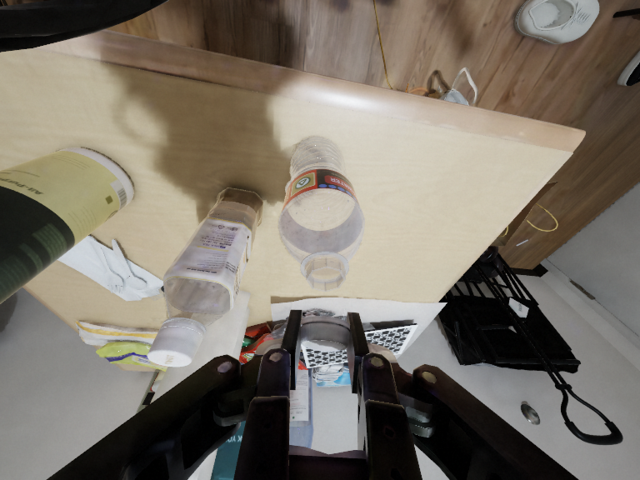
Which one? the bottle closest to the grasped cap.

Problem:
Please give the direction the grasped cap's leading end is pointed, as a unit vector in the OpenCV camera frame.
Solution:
[0.04, -0.74, 0.67]
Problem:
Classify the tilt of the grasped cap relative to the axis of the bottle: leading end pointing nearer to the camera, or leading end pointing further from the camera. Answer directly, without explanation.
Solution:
Nearer
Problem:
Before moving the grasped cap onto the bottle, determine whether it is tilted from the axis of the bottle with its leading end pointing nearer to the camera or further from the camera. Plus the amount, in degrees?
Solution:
Nearer, 8°
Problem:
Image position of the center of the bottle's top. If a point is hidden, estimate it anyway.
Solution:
(326, 280)
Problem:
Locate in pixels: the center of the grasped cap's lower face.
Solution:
(324, 324)
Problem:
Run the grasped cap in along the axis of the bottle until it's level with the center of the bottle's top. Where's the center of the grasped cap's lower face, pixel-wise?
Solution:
(323, 294)
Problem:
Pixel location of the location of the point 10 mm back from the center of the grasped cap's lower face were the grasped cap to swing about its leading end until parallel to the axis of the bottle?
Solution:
(325, 341)
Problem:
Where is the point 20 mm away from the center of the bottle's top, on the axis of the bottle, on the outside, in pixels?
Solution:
(328, 309)
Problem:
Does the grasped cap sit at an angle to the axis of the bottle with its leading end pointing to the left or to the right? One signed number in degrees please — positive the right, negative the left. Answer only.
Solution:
5
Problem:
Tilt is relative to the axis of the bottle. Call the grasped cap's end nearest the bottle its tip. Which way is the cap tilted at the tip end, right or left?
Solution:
Right
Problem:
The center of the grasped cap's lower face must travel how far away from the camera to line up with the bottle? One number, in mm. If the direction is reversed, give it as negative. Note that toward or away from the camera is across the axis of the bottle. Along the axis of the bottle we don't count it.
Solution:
-14.6
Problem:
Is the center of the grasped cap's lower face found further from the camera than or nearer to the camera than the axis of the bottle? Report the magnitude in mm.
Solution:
Further, 14.6 mm
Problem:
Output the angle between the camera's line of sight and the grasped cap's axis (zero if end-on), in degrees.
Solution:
70°
